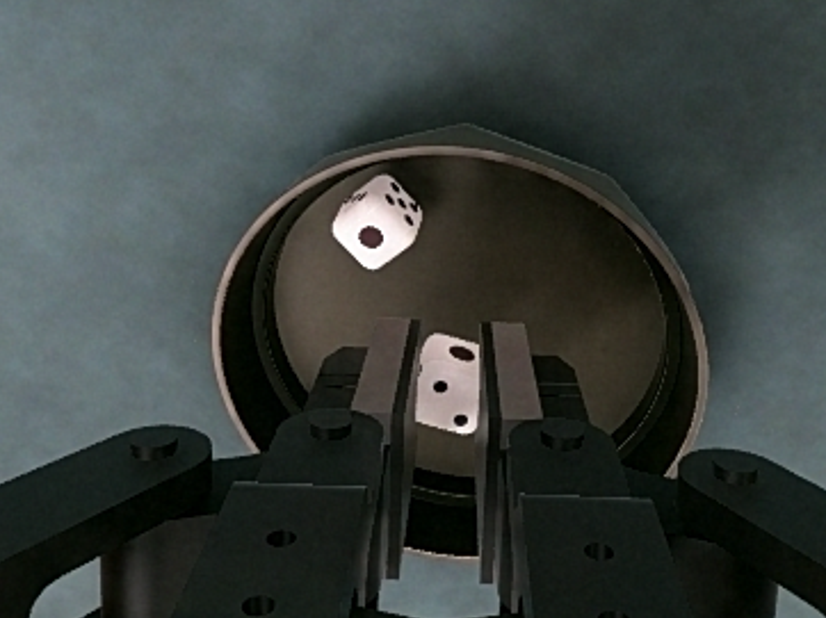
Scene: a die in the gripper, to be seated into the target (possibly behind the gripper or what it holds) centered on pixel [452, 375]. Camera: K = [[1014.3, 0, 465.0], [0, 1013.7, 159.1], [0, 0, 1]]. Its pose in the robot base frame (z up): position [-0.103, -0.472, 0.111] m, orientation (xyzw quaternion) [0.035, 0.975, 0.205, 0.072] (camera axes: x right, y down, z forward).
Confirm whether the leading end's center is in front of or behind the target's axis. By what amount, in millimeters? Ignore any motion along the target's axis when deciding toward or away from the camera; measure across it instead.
in front, 5.8 mm
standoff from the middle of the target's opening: 5.0 mm
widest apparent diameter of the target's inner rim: 484 px
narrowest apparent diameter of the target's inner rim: 395 px
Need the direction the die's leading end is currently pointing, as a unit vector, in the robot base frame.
[0.13, 0.05, -0.99]
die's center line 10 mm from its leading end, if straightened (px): [442, 403]
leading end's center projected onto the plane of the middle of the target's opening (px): [455, 346]
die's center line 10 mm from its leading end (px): [450, 399]
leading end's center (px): [451, 363]
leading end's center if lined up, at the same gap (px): [448, 393]
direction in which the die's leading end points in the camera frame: [0.00, -0.35, 0.94]
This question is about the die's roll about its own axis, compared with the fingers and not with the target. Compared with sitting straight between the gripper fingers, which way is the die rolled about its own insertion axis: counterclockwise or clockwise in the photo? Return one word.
clockwise
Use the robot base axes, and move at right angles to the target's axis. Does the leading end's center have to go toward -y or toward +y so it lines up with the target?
+y
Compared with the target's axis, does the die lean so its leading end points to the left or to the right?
left
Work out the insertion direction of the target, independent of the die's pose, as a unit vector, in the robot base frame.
[0.00, 0.00, -1.00]
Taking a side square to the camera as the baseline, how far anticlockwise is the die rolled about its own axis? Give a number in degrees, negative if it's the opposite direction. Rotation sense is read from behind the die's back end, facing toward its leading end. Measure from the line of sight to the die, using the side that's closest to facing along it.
-16
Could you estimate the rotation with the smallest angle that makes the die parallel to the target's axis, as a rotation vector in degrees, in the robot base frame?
[-3, 8, 0]
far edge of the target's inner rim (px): [411, 549]
